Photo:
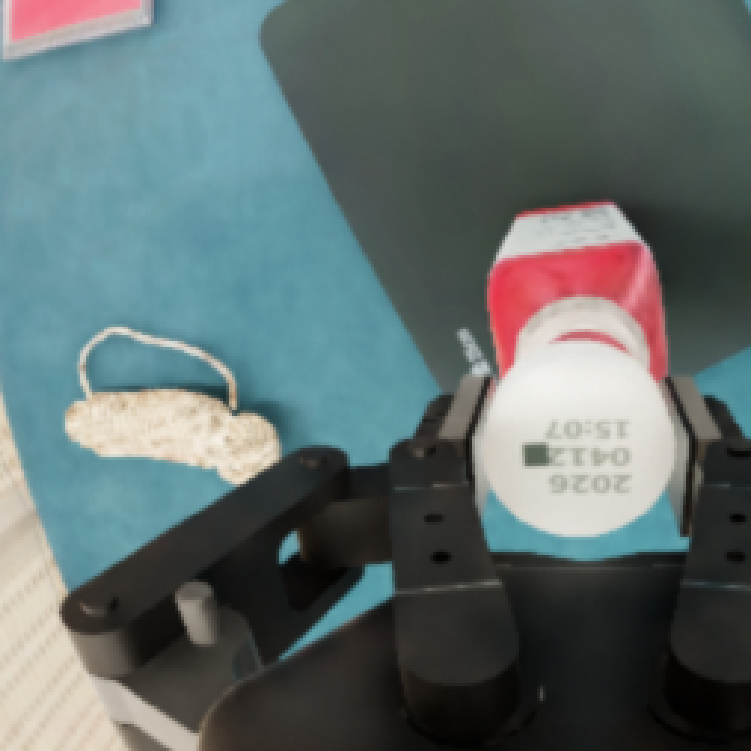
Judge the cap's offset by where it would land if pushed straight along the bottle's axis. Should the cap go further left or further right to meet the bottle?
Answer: right
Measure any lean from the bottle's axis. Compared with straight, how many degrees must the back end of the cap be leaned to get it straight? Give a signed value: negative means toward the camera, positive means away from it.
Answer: +5°
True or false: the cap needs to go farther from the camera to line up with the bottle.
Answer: True
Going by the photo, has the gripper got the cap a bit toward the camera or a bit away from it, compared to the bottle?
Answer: A bit toward the camera, 3.1 mm.
